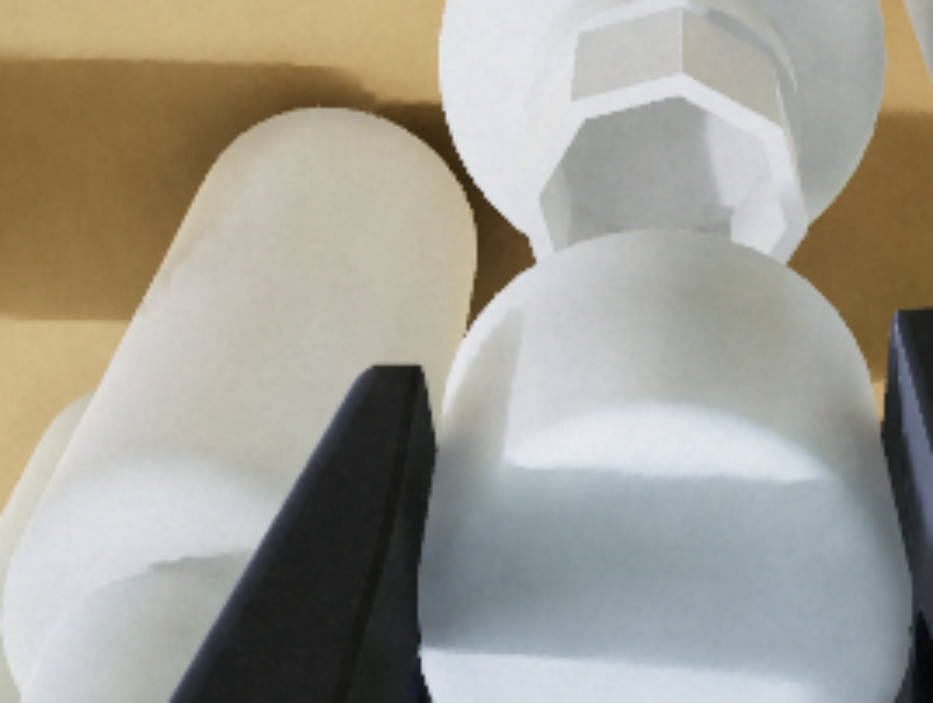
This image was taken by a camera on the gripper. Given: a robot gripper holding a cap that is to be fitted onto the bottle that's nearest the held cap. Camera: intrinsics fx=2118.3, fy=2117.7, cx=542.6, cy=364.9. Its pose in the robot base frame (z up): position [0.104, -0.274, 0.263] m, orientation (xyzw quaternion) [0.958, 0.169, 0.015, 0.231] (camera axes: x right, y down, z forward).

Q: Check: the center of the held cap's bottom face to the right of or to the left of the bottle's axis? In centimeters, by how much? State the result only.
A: 0.0 cm
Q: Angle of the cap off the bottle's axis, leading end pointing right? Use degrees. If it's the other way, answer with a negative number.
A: -1
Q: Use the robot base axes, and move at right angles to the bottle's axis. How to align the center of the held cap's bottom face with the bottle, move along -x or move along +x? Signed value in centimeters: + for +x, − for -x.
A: -0.1
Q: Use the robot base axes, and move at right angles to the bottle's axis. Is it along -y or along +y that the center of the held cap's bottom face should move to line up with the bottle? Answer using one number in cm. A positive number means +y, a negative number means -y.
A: 0.3
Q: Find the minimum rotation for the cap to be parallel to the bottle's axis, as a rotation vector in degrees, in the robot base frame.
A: [1, 0, 0]
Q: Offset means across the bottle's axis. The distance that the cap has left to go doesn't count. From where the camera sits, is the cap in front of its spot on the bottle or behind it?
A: behind
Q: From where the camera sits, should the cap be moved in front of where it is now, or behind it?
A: in front
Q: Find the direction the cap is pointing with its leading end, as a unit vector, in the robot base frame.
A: [0.00, -0.02, -1.00]
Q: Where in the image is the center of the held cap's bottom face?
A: (658, 426)
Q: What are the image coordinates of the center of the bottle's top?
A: (662, 212)
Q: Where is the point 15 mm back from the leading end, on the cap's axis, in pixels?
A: (661, 557)
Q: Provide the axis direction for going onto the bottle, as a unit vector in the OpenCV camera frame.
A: [0.05, -0.45, 0.89]
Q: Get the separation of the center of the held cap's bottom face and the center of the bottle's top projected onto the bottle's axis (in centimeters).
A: 2.6
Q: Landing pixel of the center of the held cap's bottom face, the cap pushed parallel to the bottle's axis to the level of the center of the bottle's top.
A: (658, 251)
